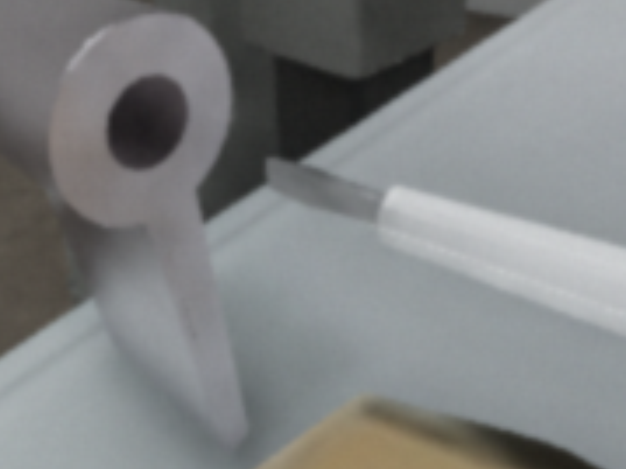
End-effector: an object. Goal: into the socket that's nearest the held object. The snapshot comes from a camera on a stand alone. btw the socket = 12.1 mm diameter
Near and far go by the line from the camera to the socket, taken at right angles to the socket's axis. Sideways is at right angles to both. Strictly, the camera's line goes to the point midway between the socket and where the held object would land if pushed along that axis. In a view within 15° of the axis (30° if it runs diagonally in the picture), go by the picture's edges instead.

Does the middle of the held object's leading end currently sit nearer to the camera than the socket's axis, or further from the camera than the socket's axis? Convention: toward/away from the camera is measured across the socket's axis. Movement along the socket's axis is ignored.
Further
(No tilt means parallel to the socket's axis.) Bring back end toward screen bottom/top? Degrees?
Toward screen bottom, 6°
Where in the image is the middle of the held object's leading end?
(269, 173)
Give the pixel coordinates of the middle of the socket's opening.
(149, 123)
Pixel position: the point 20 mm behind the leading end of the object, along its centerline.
(424, 225)
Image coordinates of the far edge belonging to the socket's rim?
(181, 139)
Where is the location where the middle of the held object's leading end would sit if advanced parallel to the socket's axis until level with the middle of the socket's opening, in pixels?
(198, 138)
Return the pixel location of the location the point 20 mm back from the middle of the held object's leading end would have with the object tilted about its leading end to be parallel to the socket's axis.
(420, 248)
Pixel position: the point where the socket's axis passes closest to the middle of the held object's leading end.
(220, 159)
